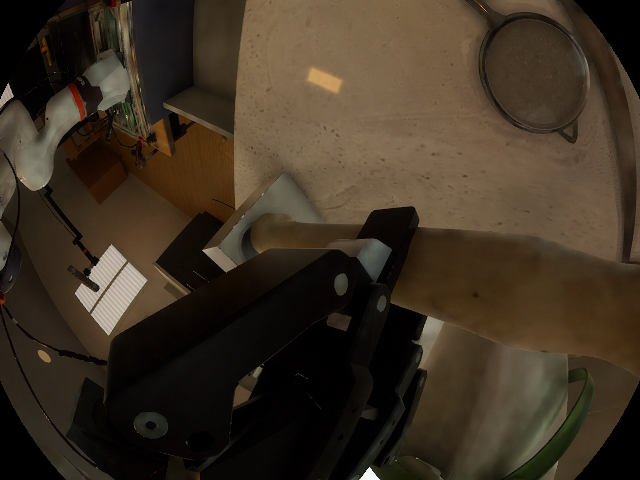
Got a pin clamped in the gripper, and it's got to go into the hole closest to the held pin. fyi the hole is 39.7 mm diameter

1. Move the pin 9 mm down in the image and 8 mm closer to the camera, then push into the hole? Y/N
No. Tilt the pin's back end 11° up in the image and 10° farther from the camera, pivoting on its leading end. Then make that move, and guide it straight in.
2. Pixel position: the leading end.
(269, 234)
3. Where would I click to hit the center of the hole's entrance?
(261, 246)
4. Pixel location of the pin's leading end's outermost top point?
(267, 212)
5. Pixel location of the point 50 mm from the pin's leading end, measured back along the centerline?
(298, 240)
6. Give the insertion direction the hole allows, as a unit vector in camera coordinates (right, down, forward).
[-0.69, 0.10, 0.71]
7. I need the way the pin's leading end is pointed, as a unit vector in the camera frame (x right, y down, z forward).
[-0.59, -0.12, 0.80]
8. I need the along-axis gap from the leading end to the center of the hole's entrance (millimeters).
6 mm
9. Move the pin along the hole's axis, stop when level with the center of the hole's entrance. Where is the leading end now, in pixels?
(266, 234)
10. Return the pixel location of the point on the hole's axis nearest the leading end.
(264, 245)
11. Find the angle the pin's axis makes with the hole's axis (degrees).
15°
